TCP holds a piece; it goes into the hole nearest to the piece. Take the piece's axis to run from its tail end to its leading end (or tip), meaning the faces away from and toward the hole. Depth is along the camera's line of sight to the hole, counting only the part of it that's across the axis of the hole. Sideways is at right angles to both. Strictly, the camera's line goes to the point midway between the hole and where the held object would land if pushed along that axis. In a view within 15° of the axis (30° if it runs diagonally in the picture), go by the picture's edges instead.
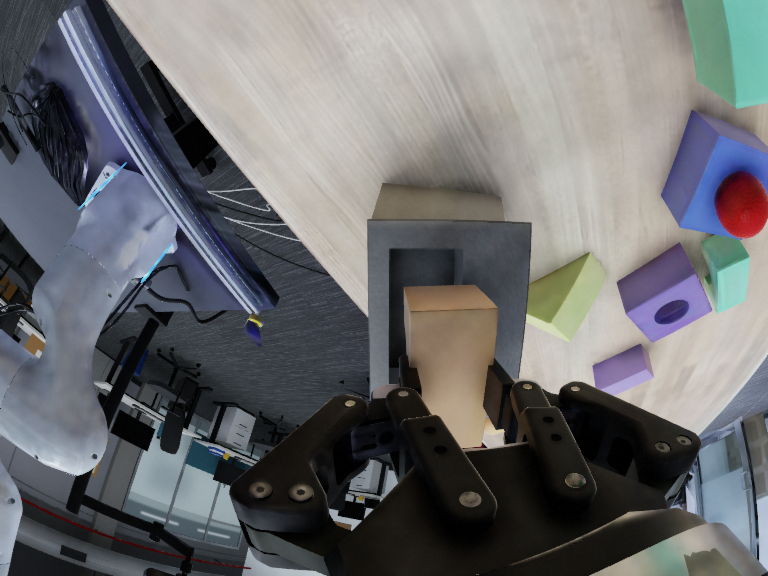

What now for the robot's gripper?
Tilt the piece's tail end 5° towards the camera, pivoting on its leading end. Shift the piece 18.1 mm towards the camera. Then slide it straight in.

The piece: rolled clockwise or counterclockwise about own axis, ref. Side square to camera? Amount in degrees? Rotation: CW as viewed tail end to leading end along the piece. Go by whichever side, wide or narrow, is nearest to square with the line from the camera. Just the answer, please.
19° clockwise

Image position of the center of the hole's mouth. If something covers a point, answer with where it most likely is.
x=425, y=319

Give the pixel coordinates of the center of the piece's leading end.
x=437, y=351

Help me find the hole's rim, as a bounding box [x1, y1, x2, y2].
[388, 248, 463, 384]

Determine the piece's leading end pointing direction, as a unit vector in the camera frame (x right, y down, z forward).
[-0.01, -0.27, 0.96]

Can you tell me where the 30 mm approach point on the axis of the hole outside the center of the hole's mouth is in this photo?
x=432, y=338

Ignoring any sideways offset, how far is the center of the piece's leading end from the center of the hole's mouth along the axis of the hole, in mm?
4.5 mm

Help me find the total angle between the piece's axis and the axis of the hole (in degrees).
5

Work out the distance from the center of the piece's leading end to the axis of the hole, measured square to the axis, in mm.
18.2
